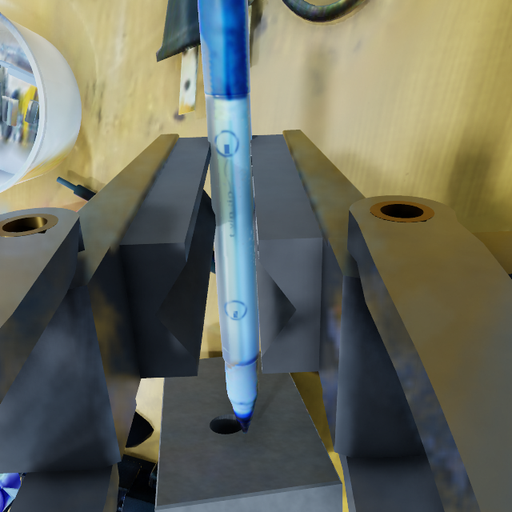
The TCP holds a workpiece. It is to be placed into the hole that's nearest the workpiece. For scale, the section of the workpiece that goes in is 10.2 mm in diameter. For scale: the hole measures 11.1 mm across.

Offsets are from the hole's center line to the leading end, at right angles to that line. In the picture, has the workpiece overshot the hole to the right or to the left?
It has overshot to the right.

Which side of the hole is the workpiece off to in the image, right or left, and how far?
Right, 5.2 mm

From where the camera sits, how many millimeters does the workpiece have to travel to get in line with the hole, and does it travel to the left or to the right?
5.2 mm, to the left

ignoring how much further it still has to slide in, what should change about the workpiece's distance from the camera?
make it farther

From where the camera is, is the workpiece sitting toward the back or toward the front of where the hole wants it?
front

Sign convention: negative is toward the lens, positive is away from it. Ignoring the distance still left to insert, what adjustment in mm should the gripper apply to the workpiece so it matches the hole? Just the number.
8.4

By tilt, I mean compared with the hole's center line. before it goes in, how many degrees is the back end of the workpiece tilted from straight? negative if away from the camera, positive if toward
+12°
